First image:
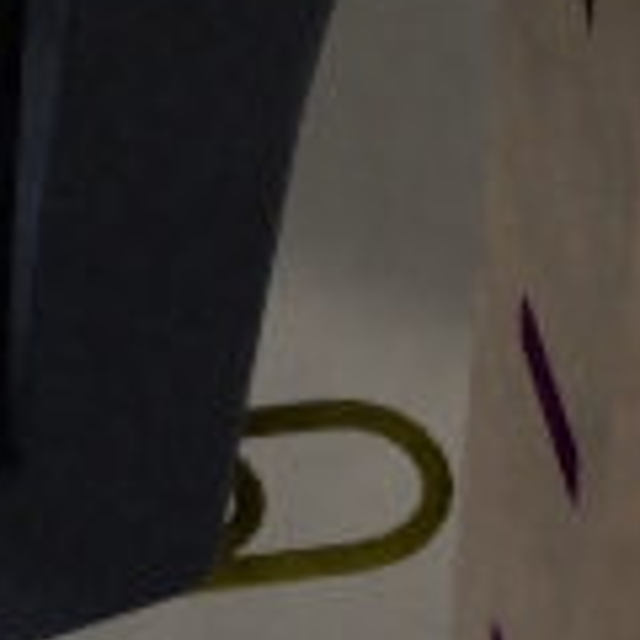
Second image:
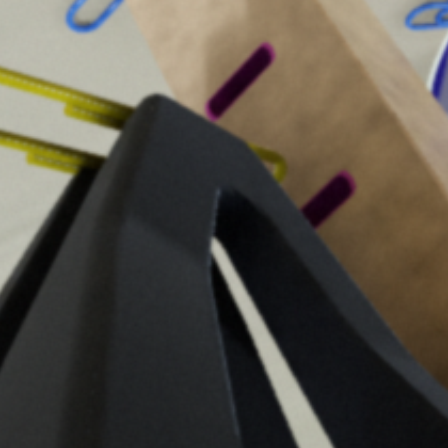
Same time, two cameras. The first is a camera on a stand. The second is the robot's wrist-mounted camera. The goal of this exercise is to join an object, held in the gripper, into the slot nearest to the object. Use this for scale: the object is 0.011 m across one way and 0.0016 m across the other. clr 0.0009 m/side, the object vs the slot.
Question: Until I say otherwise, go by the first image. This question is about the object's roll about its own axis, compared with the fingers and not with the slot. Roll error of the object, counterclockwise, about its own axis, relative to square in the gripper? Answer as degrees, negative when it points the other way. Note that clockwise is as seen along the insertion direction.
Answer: -1

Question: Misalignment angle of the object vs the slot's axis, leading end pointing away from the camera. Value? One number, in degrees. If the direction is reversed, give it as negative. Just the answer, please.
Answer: 1

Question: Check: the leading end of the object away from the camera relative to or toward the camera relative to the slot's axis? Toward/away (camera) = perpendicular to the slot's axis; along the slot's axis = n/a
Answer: Away

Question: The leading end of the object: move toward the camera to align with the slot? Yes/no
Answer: Yes

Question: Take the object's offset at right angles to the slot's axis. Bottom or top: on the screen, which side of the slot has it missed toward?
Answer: bottom

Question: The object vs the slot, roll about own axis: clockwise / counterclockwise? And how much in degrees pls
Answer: Clockwise, 4°

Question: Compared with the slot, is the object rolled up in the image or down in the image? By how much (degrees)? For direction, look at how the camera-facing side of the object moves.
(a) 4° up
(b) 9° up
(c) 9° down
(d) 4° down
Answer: d

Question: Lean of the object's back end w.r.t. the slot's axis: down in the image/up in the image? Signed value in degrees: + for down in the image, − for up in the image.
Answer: 1

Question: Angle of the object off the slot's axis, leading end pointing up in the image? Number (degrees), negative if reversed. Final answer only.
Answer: 1

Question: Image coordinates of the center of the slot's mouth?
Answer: (548, 396)

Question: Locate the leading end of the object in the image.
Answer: (450, 471)

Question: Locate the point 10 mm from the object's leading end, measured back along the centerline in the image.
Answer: (251, 495)

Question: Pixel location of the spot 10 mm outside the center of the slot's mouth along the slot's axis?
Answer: (349, 416)

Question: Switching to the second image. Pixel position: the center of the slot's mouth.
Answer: (314, 213)

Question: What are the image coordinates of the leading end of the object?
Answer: (274, 187)

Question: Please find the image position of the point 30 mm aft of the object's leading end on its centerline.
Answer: (91, 138)

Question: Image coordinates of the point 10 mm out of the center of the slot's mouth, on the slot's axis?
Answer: (264, 199)

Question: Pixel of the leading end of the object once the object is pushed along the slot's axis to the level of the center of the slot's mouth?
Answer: (297, 194)

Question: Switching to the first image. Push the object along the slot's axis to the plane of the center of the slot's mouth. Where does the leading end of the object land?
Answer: (545, 461)
